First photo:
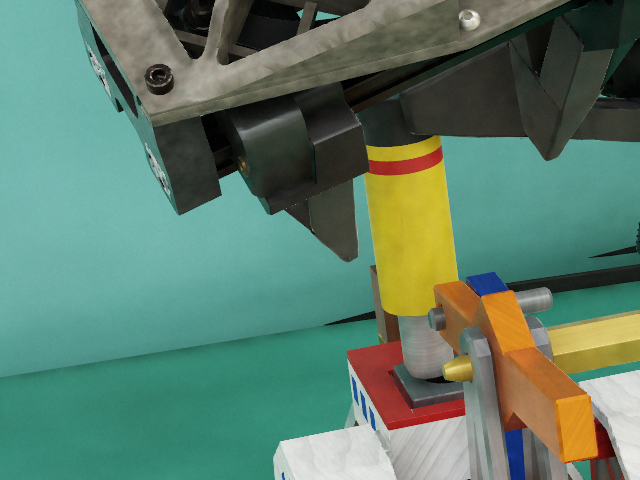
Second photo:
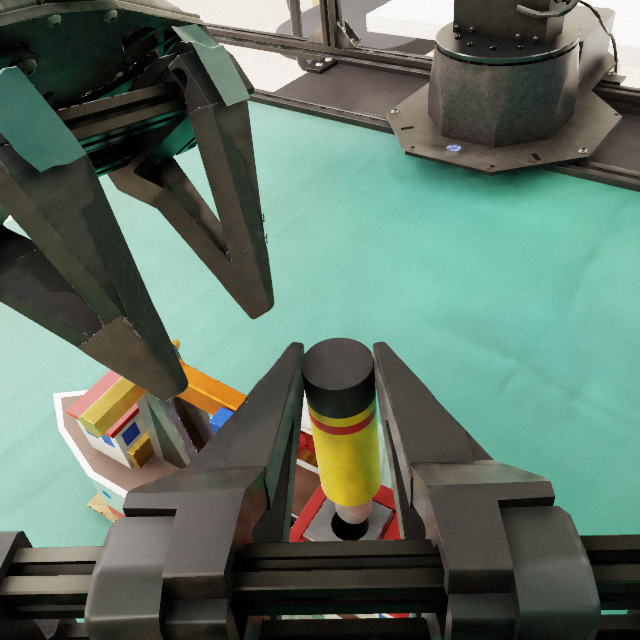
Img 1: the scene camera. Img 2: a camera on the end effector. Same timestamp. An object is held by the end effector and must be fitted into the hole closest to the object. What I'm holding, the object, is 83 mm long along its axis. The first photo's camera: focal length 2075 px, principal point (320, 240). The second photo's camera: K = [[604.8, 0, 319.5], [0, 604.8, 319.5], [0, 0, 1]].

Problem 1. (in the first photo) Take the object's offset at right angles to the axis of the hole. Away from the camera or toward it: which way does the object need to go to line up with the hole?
away

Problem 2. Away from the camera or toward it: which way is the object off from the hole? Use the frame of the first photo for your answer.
toward

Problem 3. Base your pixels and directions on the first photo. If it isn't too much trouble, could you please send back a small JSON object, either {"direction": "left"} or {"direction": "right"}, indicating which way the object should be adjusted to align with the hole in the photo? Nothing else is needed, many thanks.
{"direction": "right"}

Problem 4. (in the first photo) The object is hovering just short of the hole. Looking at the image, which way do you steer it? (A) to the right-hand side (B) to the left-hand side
A

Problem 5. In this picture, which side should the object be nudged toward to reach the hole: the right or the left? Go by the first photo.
It should be nudged toward the right.
